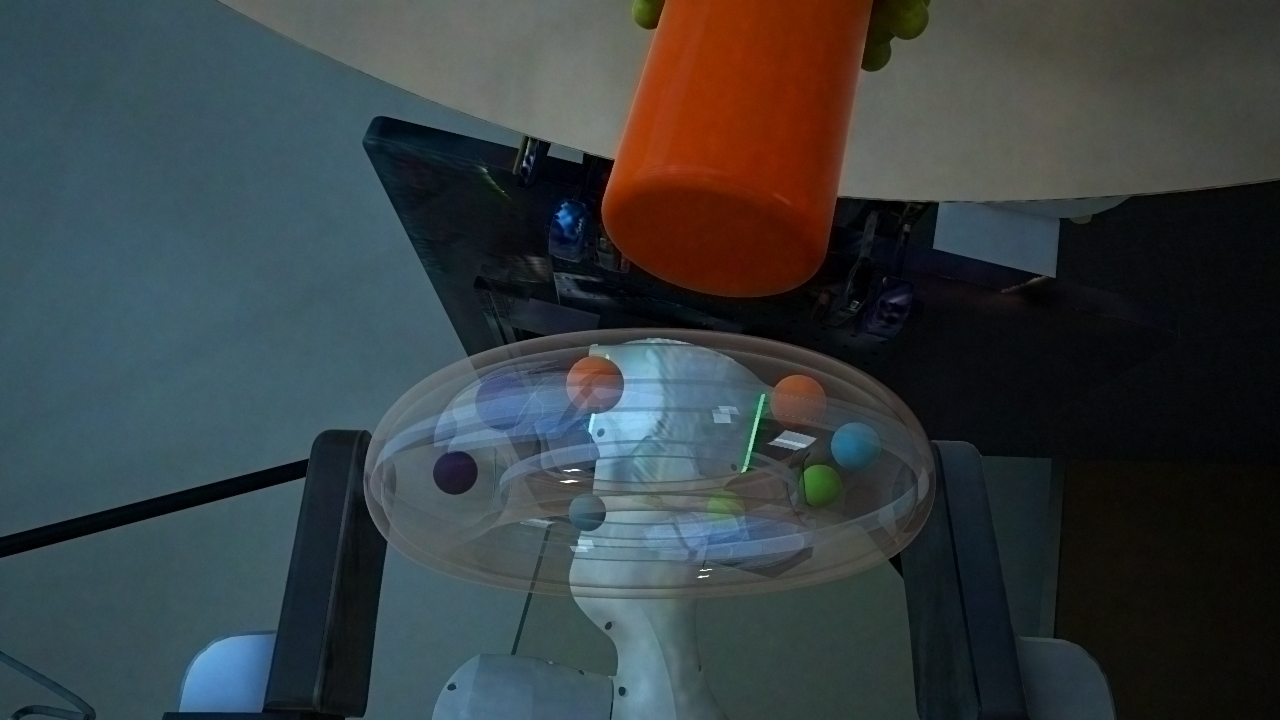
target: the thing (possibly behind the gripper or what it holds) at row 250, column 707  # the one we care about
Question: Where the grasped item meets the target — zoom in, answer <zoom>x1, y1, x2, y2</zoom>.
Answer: <zoom>400, 80, 1040, 720</zoom>
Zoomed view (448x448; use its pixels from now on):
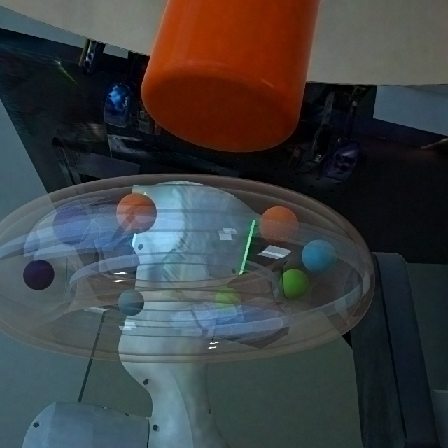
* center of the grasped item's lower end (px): (174, 242)
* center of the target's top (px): (215, 119)
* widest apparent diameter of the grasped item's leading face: 333 px
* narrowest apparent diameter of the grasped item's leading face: 122 px
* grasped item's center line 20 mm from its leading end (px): (174, 330)
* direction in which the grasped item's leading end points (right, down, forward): [0.00, -0.90, 0.43]
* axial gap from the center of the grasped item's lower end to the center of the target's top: 33.5 mm
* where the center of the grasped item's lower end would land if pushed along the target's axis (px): (206, 116)
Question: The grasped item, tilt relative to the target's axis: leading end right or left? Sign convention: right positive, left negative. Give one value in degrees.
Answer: -14
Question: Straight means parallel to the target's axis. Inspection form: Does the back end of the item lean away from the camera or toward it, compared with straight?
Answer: The back end leans 5° toward the camera.
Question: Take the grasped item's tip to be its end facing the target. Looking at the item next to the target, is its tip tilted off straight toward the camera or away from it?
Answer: Its tip is tilted off away from the camera.
